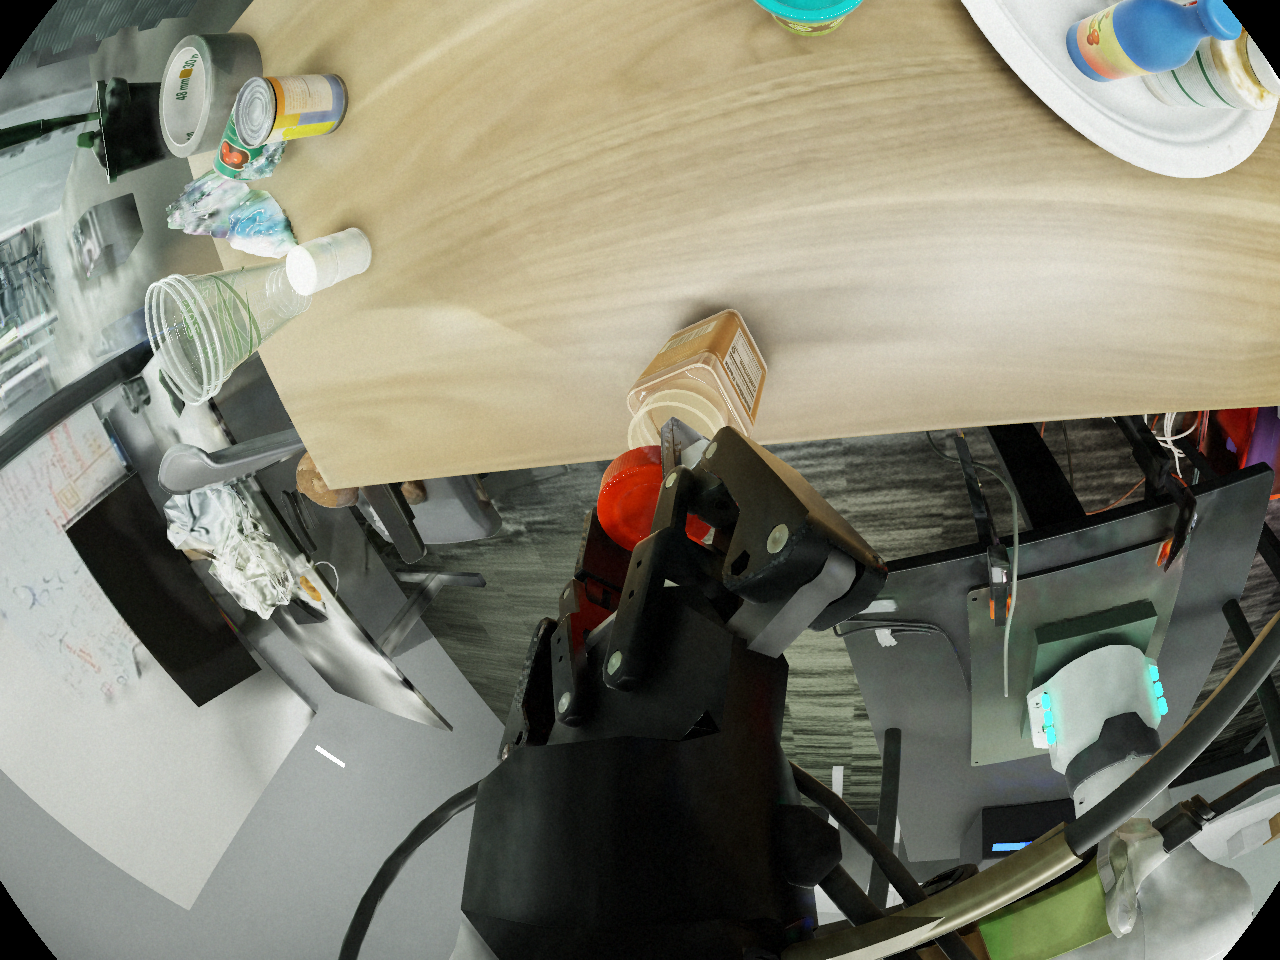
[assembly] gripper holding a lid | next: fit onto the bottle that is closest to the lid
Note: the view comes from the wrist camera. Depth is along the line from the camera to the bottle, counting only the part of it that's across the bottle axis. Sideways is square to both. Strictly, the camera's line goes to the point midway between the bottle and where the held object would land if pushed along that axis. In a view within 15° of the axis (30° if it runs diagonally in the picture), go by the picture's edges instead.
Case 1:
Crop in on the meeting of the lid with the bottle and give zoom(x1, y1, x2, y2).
zoom(570, 350, 810, 590)
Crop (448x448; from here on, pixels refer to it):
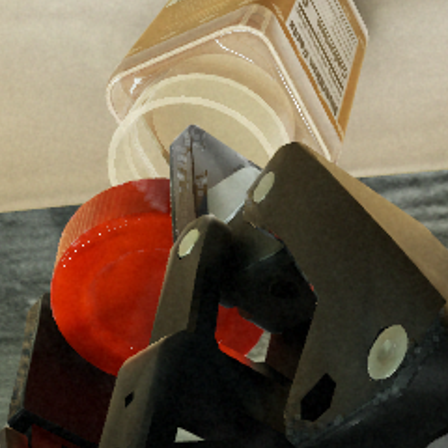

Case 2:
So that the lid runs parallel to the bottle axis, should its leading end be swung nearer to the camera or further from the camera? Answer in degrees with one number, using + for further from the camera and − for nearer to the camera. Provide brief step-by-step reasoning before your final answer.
Leading end at [163, 265]
10 mm back along its center line: [161, 294]
If it were straight, that would be at [149, 293]
The difference has a component of 3.6 px nearer to the camera
At about 3.75 px/mm, that's 3.6 / 3.75 = 1.0 mm
Its rear end leans asin(1.0 / 10) = 6° that way, so its leading end points further from the camera
Answer: -6

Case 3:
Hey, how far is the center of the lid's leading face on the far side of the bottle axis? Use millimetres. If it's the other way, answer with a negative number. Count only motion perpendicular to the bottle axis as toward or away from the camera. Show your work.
Leading end at [163, 265], bottle at [193, 177]
Gap along the axis ≈ 7.6 mm
Pushed straight on, it lands at [172, 245]
Its miss has a component of 69.7 px further from the camera
Scale that way ≈ 3.86 px/mm
Offset = 69.7 / 3.86 = 18.1 mm
Answer: 18.1

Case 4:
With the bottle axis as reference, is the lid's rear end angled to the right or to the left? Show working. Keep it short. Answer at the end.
Leading end at [163, 265]
10 mm back along its center line: [161, 294]
If it were straight, that would be at [149, 293]
The difference has a component of 11.6 px to the right
At about 4.98 px/mm, that's 11.6 / 4.98 = 2.3 mm
Its rear end leans asin(2.3 / 10) = 13° that way, so its leading end points to the left
Answer: Right

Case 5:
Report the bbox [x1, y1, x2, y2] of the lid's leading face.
[58, 176, 267, 344]

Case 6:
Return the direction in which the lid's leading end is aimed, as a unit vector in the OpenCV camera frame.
[0.06, -0.57, 0.82]
